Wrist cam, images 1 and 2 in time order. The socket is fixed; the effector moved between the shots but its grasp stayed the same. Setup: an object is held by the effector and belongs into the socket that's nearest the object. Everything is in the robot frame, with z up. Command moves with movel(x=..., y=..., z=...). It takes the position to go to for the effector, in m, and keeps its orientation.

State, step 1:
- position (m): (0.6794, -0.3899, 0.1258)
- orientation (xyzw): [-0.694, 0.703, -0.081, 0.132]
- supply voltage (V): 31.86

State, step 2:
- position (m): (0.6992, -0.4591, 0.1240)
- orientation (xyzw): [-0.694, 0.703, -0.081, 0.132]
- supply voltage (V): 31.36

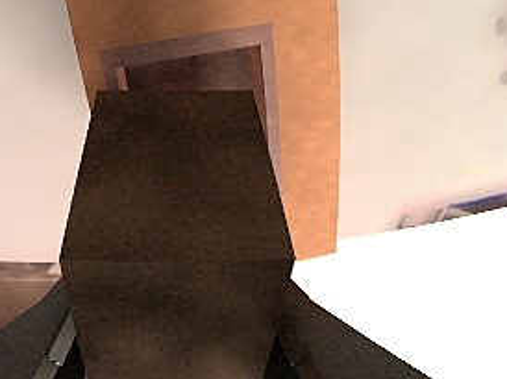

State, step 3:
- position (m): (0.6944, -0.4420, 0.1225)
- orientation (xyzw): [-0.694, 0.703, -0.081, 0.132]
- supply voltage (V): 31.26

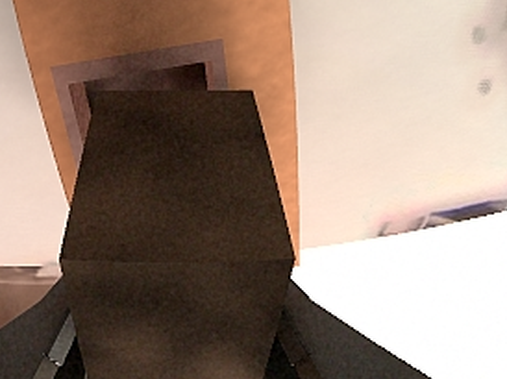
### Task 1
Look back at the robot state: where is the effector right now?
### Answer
(0.6944, -0.4420, 0.1225)

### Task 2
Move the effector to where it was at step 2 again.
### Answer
movel(x=0.6992, y=-0.4591, z=0.1240)
